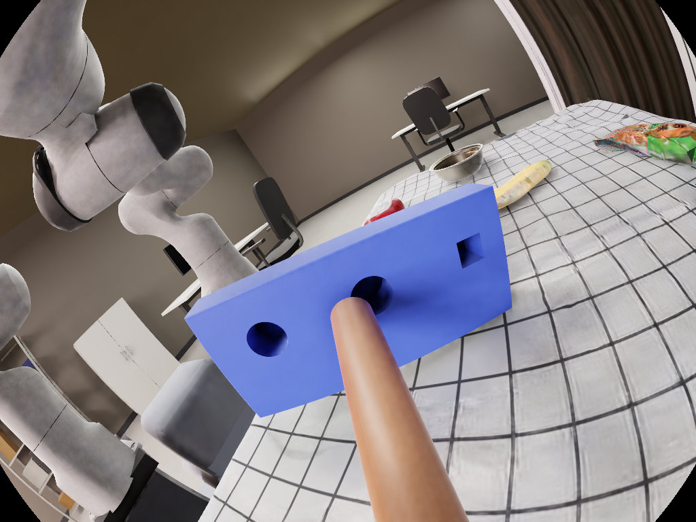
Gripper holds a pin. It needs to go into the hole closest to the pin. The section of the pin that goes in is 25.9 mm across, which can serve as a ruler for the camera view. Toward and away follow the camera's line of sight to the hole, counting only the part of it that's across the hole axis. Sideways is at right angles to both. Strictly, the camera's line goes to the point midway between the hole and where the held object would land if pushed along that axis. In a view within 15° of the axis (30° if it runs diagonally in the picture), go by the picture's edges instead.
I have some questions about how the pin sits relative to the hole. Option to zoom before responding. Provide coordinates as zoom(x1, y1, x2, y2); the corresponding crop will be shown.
zoom(250, 220, 460, 430)
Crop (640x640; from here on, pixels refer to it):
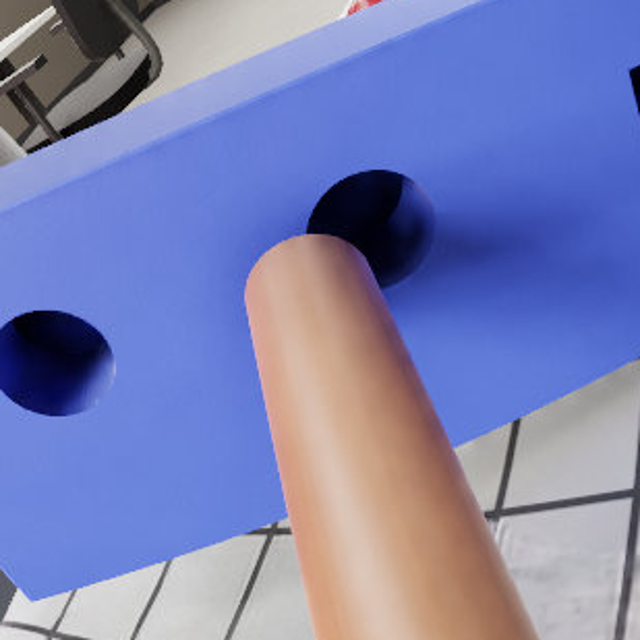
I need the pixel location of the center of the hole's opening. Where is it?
x=372, y=232
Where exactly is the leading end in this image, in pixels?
x=308, y=288
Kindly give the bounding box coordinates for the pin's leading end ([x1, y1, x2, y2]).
[244, 231, 371, 340]
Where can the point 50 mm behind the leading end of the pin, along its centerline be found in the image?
x=363, y=457
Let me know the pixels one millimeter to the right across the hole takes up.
4.7
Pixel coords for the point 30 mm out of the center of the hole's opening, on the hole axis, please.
x=410, y=299
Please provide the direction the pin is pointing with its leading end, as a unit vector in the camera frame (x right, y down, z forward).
[-0.16, -0.35, 0.92]
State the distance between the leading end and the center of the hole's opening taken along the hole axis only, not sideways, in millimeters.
11.0 mm
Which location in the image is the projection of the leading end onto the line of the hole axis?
x=384, y=254
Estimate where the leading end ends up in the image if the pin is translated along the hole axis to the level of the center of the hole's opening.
x=299, y=264
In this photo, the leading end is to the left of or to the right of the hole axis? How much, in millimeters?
left, 16.7 mm
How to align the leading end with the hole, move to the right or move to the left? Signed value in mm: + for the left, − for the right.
-16.7
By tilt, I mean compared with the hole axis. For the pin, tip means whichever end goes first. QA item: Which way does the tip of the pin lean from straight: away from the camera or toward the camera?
The tip leans 3.5° toward the camera.
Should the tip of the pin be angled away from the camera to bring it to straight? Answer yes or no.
yes
